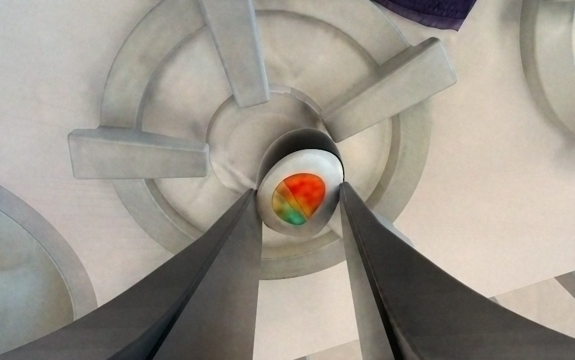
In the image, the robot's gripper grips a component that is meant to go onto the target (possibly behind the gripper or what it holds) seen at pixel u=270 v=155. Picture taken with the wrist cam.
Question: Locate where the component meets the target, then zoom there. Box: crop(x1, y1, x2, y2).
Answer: crop(180, 40, 430, 290)
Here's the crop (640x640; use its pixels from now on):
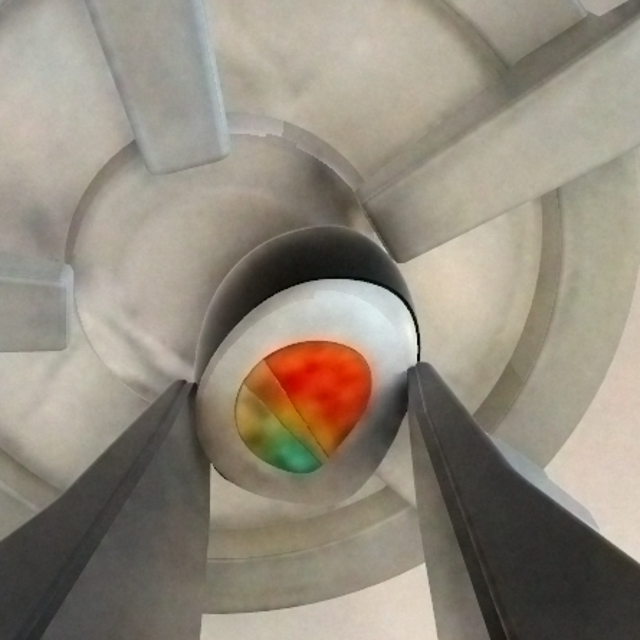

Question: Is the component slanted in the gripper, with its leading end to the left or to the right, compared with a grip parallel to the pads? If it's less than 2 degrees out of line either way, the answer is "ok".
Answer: Left

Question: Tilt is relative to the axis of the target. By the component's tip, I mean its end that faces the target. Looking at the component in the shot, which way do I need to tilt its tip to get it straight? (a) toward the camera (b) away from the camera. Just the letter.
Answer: a

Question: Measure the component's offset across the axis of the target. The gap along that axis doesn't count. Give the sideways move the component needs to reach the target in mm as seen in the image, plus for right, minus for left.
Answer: -10 mm

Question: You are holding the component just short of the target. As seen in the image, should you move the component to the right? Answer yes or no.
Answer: No

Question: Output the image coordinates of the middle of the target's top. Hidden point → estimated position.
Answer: (231, 296)

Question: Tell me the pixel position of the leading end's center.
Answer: (304, 337)

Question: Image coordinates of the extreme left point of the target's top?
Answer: (114, 314)

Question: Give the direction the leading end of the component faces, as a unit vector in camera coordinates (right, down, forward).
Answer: [-0.03, -0.36, 0.93]

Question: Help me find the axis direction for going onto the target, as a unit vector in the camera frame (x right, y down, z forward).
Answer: [-0.07, -0.44, 0.90]

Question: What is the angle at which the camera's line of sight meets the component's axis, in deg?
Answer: 20 degrees

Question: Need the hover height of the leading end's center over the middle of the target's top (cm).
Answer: 1.3 cm

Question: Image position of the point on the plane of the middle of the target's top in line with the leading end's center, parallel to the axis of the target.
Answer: (296, 301)
